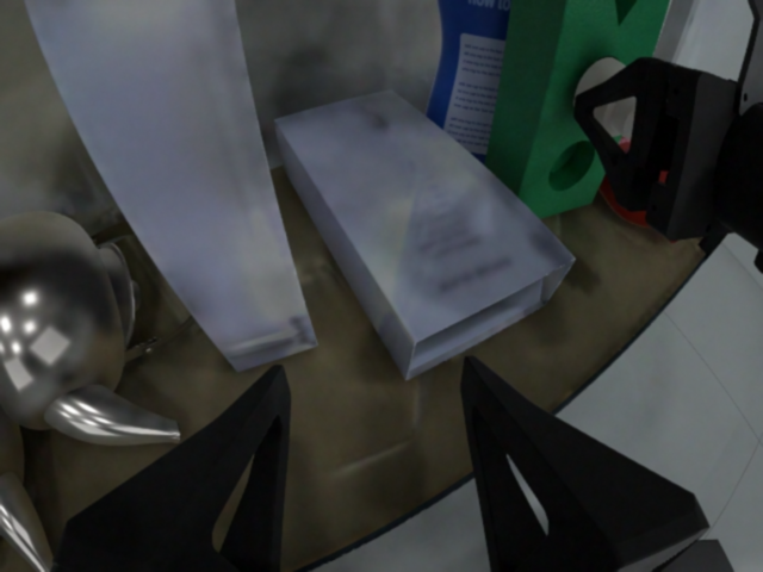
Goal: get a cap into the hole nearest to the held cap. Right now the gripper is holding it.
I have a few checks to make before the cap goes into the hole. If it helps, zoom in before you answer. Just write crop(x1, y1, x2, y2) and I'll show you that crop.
crop(510, 0, 650, 140)
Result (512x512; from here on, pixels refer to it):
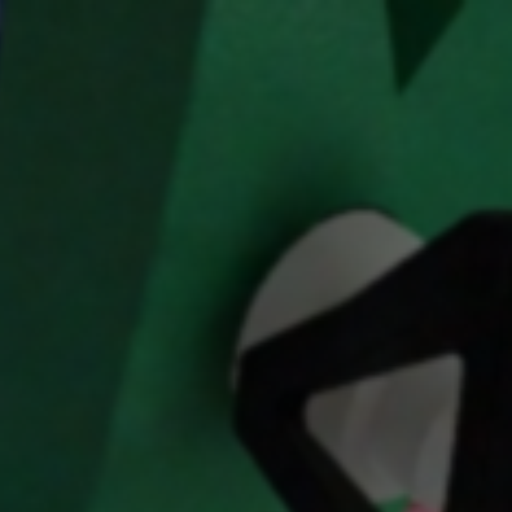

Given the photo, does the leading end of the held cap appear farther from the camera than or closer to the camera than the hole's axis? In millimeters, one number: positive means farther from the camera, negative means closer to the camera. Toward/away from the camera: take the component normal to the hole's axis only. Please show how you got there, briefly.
Leading end at [328, 332], hole at [330, 324]
Gap along the axis ≈ 6.7 mm
Pushed straight in, it lands at [301, 313]
Its miss has a component of 29.8 px closer to the camera
Scale that way ≈ 3.3 px/mm
Offset = 29.8 / 3.3 = 9.0 mm
Final answer: -9.0

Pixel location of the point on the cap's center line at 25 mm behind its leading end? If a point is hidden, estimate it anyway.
[432, 412]

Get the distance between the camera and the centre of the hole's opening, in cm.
26.6 cm

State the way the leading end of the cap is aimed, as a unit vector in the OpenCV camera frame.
[-0.34, -0.77, 0.53]

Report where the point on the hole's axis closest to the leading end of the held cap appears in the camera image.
[356, 343]
